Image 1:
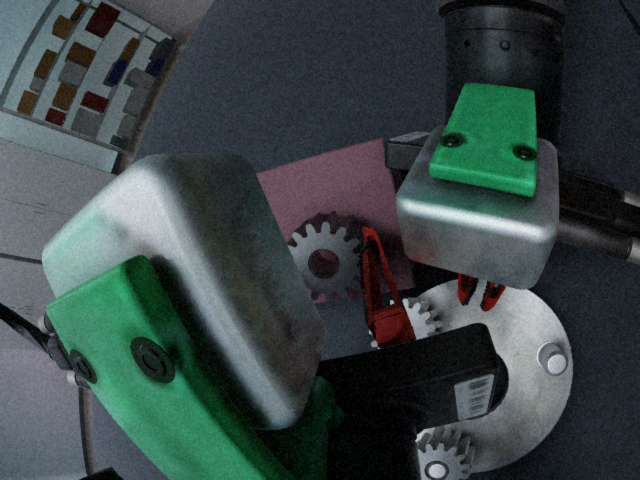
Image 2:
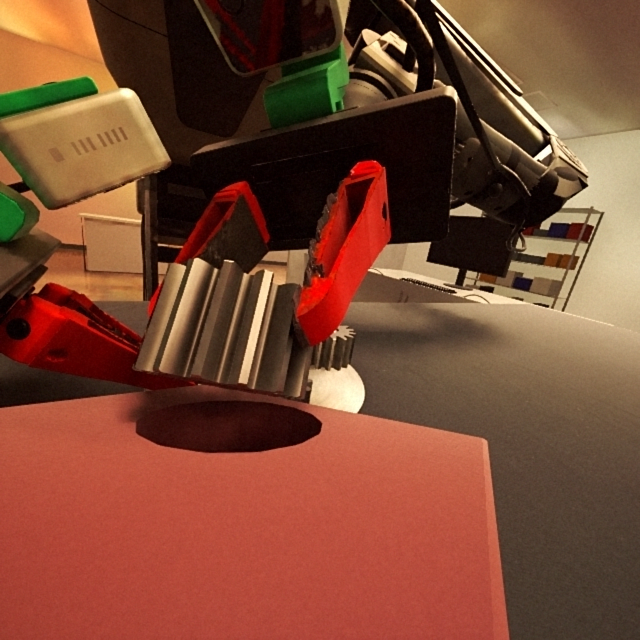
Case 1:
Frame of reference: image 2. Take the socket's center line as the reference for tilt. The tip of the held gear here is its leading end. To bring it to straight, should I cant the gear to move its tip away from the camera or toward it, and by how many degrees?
Tip away from the camera, 11.8°
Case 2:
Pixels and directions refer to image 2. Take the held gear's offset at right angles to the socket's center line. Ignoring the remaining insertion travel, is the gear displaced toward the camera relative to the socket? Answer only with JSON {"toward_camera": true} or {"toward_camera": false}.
{"toward_camera": false}
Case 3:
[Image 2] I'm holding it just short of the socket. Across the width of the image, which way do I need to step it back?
To the right.
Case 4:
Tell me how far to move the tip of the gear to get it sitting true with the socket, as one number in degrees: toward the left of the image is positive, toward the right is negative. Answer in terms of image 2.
-8.2°
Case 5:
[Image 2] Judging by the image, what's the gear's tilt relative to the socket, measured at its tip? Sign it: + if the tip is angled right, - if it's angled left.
-8.2°
